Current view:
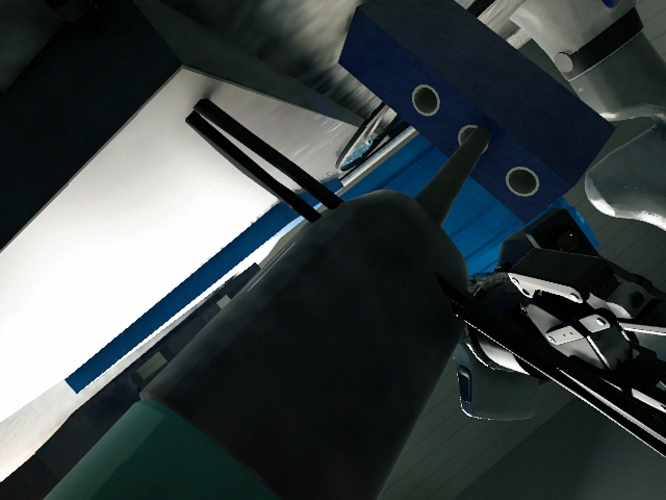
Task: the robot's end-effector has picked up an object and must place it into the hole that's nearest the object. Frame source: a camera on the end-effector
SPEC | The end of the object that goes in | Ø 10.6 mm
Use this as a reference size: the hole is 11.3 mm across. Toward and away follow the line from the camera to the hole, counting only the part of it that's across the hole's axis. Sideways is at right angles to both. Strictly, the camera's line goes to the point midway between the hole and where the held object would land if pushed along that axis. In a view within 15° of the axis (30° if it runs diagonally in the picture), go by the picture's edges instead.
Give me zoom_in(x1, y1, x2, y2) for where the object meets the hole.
zoom_in(440, 70, 550, 180)
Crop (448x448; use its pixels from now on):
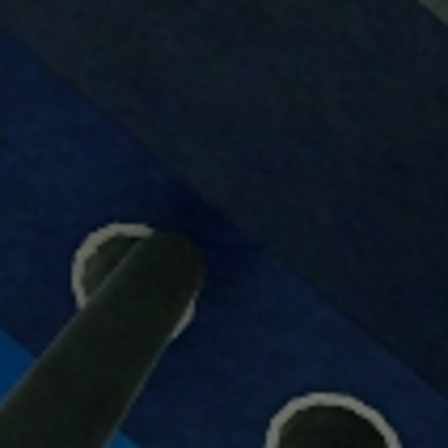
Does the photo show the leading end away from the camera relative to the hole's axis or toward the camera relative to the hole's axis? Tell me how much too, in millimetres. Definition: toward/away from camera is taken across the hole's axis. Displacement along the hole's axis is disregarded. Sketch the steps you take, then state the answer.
Leading end at (166, 266), hole at (132, 286)
Gap along the axis ≈ 3.2 mm
Pushed straight in, it lands at (181, 252)
Its miss has a component of 58.9 px toward the camera
Scale that way ≈ 8.81 px/mm
Offset = 58.9 / 8.81 = 6.7 mm
=> toward, 6.7 mm
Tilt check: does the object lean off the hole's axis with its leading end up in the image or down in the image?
up
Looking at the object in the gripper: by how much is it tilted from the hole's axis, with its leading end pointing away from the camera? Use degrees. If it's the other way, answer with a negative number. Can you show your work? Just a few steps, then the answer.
Leading end at (166, 266)
20 mm back along its center line: (90, 373)
If it were straight, that would be at (64, 360)
The difference has a component of 8.3 px toward the camera
At about 8.98 px/mm, that's 8.3 / 8.98 = 0.9 mm
Its rear end leans asin(0.9 / 20) = 3° that way, so its leading end points away from the camera
=> 3
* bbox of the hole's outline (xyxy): [82, 234, 184, 336]
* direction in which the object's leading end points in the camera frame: [0.54, -0.64, 0.55]
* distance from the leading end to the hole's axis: 6.7 mm
